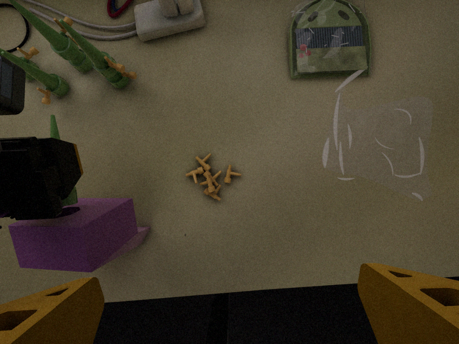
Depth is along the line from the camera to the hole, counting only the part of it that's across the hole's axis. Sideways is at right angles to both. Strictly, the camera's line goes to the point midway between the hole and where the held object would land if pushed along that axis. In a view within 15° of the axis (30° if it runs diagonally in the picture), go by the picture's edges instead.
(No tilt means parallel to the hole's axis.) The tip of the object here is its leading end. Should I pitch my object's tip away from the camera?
Yes.

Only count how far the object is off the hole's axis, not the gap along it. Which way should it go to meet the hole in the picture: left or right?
Left

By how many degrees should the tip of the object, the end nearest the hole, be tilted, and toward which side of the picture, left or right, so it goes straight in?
5° to the right

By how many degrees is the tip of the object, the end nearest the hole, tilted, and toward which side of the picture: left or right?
5° to the left

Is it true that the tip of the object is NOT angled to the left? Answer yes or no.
no
